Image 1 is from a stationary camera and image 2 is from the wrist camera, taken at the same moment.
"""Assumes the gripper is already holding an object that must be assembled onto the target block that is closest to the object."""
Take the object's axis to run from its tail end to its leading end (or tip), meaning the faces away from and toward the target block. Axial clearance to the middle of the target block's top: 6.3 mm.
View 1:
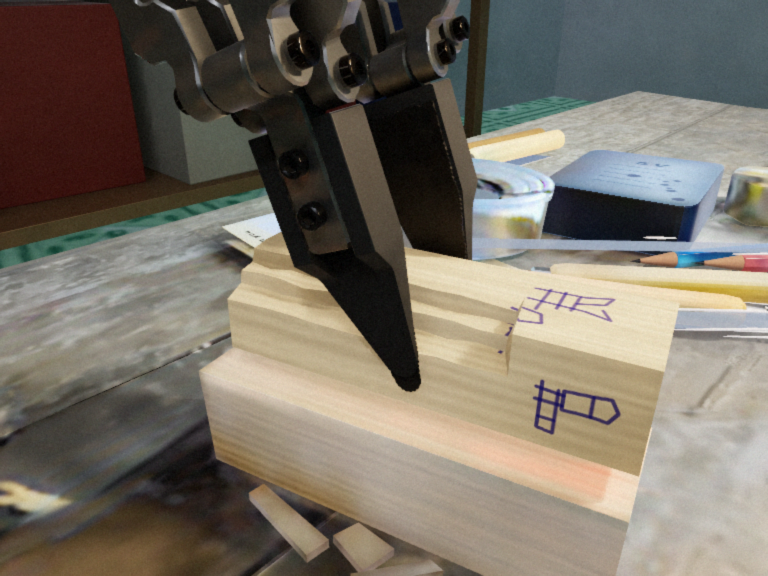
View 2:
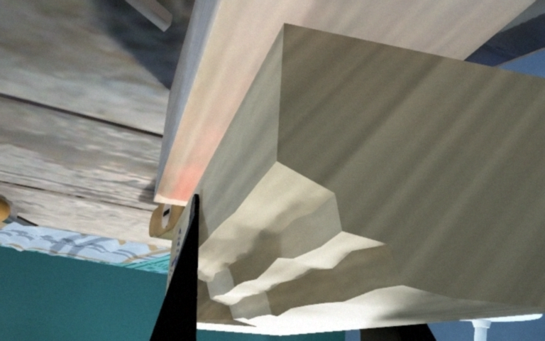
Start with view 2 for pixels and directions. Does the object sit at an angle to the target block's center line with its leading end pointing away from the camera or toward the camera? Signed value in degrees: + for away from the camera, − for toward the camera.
0
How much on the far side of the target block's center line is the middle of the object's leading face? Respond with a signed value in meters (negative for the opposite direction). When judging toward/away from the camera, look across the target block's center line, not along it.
0.005
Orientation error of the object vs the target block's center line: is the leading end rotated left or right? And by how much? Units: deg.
0 deg
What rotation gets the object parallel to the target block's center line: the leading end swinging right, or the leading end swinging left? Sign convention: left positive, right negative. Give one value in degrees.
0
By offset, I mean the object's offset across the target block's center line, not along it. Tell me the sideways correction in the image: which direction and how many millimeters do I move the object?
Left, 4 mm
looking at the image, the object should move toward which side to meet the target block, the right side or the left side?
the left side
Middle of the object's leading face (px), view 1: (432, 369)
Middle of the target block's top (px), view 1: (409, 396)
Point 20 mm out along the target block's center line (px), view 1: (411, 326)
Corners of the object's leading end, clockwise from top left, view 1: (232, 346), (299, 300), (657, 395), (638, 476)
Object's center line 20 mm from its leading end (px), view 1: (436, 296)
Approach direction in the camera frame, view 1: [0.00, 0.90, 0.44]
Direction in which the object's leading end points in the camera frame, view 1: [-0.01, 0.90, 0.44]
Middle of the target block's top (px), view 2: (268, 141)
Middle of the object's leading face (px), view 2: (285, 185)
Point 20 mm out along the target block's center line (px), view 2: (259, 253)
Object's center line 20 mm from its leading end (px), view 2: (278, 297)
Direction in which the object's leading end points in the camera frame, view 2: [0.06, -0.95, 0.32]
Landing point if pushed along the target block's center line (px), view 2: (287, 152)
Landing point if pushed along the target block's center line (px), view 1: (431, 391)
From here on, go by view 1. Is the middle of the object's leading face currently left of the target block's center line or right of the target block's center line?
Right
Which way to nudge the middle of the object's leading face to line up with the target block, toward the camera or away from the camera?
Toward
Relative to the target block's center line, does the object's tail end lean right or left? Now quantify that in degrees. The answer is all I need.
0 deg
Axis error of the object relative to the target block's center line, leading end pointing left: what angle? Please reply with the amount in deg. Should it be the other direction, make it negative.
0
